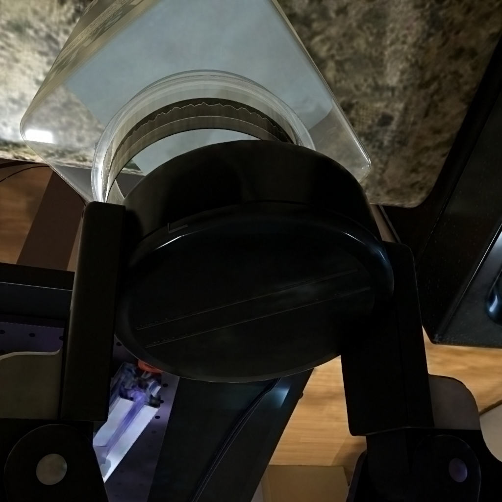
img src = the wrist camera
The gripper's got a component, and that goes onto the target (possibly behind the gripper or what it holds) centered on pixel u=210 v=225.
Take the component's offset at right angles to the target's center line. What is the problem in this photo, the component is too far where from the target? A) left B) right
B
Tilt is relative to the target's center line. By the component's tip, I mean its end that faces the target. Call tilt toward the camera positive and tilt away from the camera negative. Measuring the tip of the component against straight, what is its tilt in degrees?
+12°
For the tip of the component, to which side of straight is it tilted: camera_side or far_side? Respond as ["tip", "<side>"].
["tip", "camera_side"]
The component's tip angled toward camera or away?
toward
